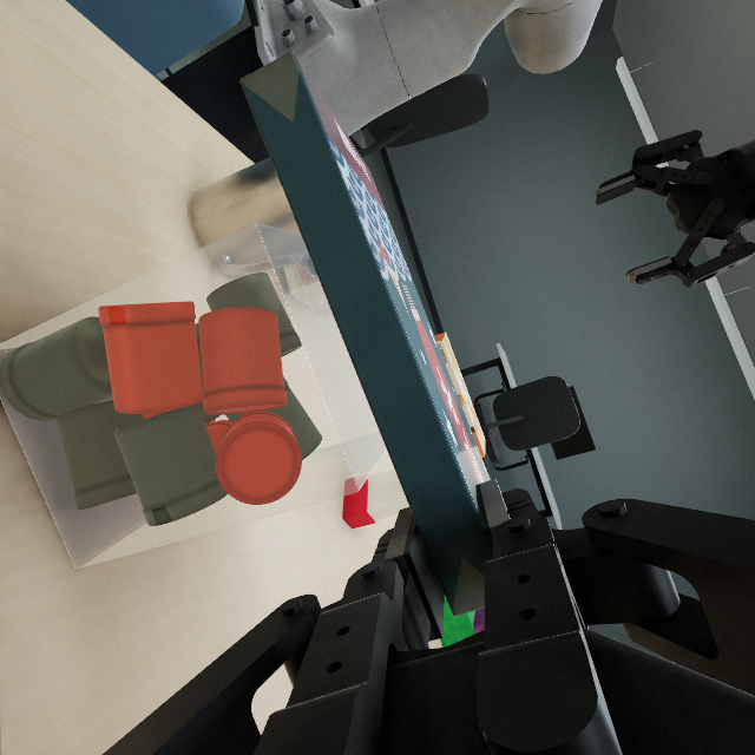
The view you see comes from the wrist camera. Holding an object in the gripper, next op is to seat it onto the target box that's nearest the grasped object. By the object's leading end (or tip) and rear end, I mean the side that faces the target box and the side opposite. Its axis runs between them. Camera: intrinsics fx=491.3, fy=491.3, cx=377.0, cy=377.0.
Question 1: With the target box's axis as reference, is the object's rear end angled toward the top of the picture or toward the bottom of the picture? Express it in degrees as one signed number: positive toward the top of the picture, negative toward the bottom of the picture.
1.8

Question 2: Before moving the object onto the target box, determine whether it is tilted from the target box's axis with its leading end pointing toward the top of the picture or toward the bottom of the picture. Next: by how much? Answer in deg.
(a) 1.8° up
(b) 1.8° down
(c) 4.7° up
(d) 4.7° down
b

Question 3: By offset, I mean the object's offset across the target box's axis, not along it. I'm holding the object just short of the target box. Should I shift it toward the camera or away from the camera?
I should shift it away from the camera.

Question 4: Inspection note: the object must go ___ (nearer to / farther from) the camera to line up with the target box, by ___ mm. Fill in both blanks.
Farther from, 3 mm

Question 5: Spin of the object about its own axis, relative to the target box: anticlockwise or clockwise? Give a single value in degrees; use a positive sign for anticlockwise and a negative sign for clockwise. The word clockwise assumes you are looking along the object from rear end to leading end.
-1.5

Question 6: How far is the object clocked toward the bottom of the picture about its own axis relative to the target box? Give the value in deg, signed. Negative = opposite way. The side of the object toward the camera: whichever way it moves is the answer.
-1.5

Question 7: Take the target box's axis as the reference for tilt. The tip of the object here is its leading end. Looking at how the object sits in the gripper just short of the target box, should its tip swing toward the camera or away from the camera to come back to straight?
Its tip should swing 5.1° away from the camera.

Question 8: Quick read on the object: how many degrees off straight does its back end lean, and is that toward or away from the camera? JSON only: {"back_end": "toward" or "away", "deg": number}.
{"back_end": "away", "deg": 5.1}
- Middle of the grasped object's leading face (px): [380, 347]
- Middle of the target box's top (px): [349, 344]
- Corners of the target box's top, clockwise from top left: [253, 219], [342, 243], [408, 422], [359, 494]
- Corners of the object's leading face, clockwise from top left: [237, 78], [335, 183], [457, 492], [454, 621]
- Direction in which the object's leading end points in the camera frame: [-0.91, 0.35, 0.20]
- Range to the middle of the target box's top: 17.9 cm
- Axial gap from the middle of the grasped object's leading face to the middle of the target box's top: 11 mm
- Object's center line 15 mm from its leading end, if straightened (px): [419, 332]
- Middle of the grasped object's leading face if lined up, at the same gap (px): [377, 334]
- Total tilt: 5.4°
